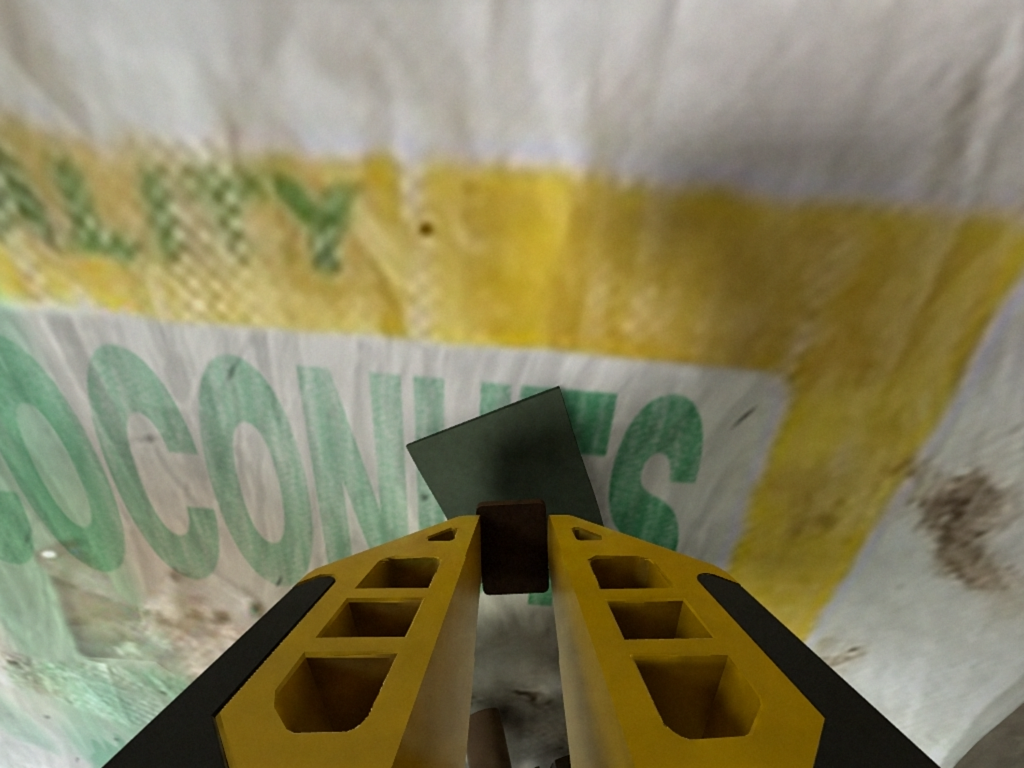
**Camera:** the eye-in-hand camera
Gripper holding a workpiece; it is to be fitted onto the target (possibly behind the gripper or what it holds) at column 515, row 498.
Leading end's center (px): (513, 545)
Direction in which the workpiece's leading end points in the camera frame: [0.00, -0.22, 0.97]
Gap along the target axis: 24 mm
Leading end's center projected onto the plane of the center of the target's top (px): (515, 482)
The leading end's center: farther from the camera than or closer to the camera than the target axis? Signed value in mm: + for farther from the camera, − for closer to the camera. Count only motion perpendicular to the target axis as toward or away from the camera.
-6
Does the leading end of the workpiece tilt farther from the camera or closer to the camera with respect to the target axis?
Farther
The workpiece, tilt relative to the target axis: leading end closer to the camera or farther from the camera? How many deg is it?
10° farther
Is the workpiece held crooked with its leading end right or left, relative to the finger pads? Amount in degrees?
Unclear from this view: somewhere between 23° left and 5° right. A closer look or another angle would help.
